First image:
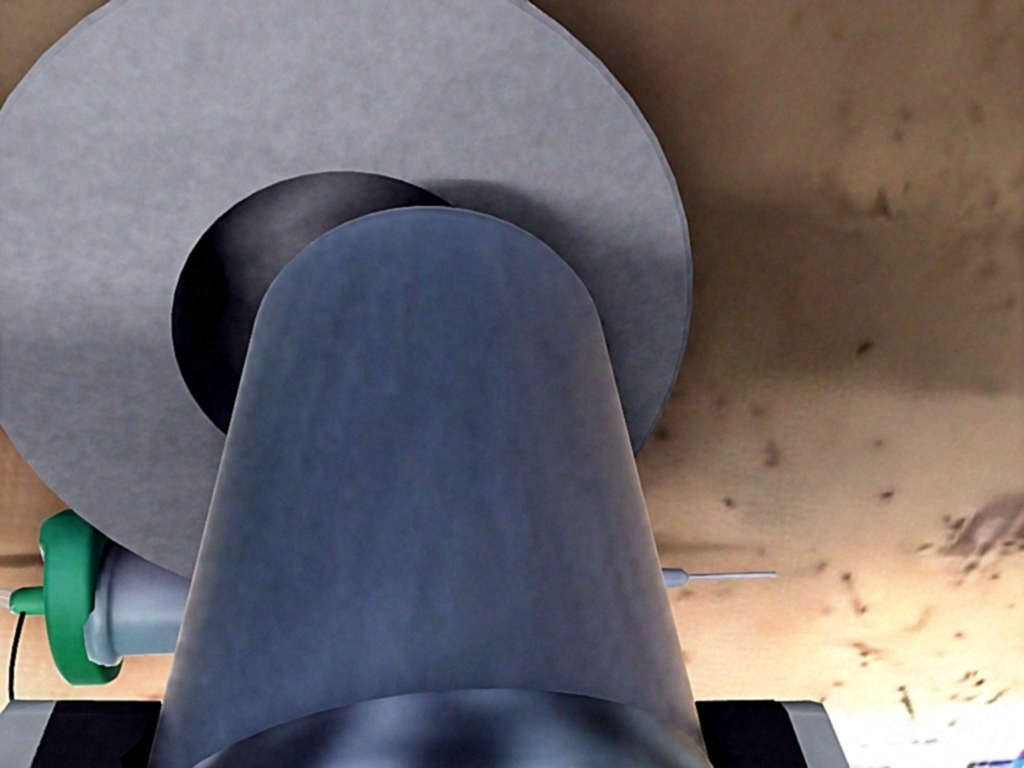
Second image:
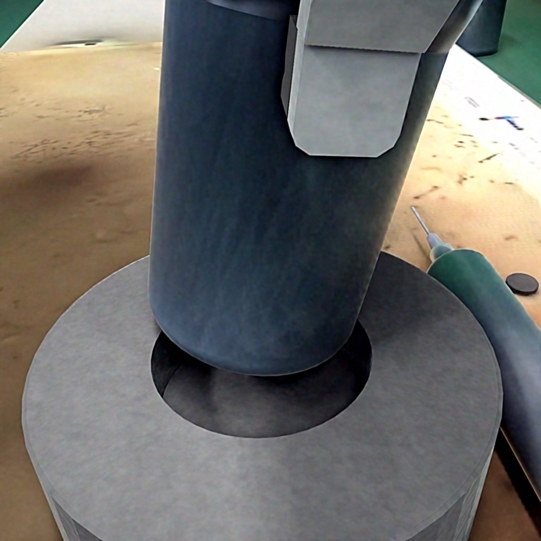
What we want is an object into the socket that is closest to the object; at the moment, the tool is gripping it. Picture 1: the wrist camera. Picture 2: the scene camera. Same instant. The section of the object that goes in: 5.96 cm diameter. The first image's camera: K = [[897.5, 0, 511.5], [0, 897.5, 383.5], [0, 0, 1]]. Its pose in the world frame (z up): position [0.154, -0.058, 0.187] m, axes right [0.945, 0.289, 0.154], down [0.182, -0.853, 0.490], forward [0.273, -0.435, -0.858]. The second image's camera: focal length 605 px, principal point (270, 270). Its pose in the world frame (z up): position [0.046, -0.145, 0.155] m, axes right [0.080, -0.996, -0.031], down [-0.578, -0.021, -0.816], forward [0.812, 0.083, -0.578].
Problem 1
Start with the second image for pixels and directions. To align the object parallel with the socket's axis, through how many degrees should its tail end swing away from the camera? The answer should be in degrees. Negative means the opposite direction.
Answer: +3

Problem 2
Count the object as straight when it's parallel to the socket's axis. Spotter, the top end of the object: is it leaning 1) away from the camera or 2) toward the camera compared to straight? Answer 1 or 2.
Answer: 2

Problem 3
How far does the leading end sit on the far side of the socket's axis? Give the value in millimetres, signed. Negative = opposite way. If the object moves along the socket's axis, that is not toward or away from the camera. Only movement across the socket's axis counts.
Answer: +13.7

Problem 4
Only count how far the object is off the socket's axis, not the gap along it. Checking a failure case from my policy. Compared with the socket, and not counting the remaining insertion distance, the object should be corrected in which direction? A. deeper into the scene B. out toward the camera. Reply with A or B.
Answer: B

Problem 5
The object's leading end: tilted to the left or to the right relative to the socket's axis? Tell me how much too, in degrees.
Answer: Left, 11°

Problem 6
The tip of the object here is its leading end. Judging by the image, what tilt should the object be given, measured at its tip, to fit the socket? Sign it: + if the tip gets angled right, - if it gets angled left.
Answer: 11°
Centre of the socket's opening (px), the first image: (350, 338)
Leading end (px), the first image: (430, 349)
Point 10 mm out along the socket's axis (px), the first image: (350, 365)
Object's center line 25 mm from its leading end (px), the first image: (431, 449)
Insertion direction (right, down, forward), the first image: [-0.15, -0.49, 0.86]
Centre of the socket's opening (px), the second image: (261, 349)
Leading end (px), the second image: (251, 303)
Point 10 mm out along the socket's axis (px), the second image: (259, 322)
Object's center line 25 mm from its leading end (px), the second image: (266, 232)
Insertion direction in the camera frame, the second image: [0.03, 0.82, 0.58]
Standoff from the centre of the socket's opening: 5.6 mm
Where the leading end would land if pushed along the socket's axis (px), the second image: (252, 318)
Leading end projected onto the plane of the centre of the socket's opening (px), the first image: (428, 334)
